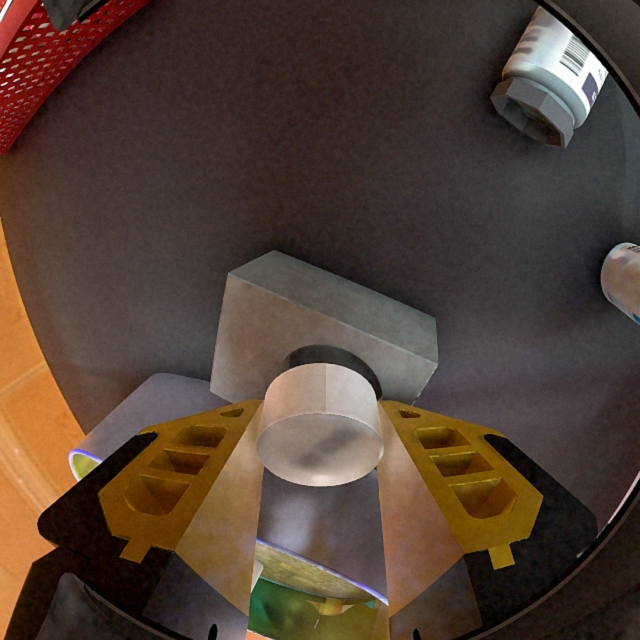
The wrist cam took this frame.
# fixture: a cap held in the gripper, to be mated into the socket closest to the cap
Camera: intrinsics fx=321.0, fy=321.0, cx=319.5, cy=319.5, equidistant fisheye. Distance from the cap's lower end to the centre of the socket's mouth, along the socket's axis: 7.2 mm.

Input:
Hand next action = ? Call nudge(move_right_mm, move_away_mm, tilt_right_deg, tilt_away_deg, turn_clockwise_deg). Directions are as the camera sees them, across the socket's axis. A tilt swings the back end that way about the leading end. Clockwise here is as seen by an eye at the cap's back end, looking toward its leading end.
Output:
nudge(0.4, 0.4, -18, -1, 0)
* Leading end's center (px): x=320, y=405
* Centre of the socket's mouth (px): x=327, y=393
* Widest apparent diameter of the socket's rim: 110 px
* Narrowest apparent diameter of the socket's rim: 84 px
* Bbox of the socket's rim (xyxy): [276, 345, 382, 434]
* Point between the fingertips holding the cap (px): x=321, y=414
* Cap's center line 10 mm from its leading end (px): x=320, y=429
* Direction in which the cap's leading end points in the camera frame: [0.01, -0.51, 0.86]
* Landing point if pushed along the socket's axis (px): x=326, y=392
